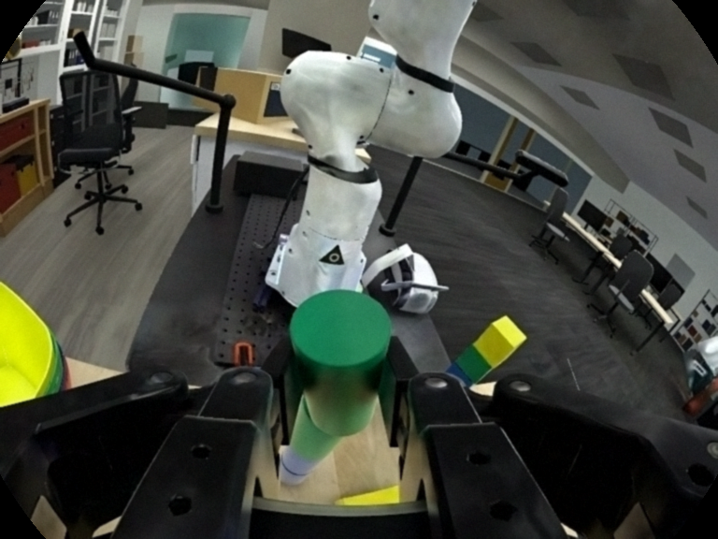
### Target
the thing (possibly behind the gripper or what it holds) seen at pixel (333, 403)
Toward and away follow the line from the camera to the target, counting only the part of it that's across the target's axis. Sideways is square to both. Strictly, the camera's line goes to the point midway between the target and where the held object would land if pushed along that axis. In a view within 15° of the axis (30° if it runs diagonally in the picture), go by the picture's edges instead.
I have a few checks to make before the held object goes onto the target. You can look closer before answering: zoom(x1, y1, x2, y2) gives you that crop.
zoom(280, 290, 490, 500)
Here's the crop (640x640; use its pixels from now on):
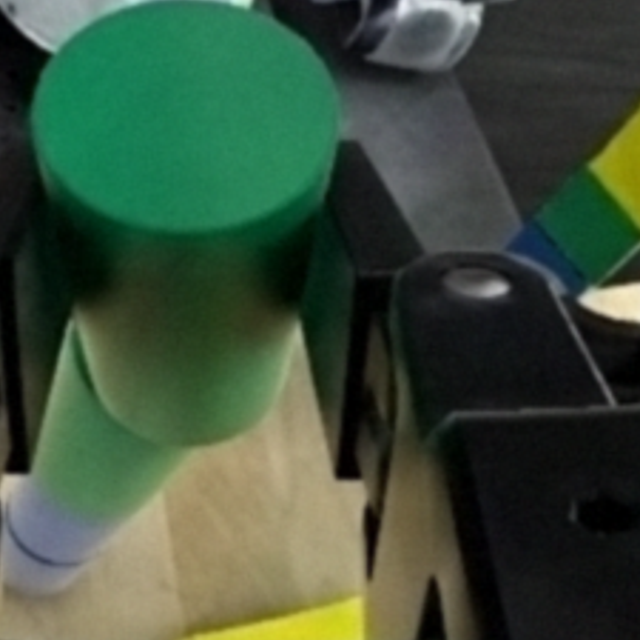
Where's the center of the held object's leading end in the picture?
x=188, y=357
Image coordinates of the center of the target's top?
x=165, y=345
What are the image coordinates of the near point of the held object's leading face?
x=141, y=437
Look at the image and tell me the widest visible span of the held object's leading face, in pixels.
198
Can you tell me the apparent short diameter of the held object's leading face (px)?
174
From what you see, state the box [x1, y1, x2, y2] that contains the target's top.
[73, 266, 254, 431]
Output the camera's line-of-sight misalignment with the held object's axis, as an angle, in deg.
24
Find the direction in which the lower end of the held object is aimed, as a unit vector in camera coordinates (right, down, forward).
[-0.04, 0.78, 0.62]
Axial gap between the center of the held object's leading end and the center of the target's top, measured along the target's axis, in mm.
6.4 mm
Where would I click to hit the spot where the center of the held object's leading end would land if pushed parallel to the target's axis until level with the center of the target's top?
x=177, y=373
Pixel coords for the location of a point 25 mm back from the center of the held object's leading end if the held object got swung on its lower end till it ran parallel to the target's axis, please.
x=240, y=277
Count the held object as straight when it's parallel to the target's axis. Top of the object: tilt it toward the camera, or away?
Away
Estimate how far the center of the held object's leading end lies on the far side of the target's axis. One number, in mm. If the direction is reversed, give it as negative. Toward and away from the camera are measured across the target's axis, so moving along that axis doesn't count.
-3.2
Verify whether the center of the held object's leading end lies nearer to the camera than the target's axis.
Yes
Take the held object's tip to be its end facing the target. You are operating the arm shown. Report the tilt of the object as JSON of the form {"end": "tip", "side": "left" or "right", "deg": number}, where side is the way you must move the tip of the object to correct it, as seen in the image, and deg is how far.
{"end": "tip", "side": "left", "deg": 13}
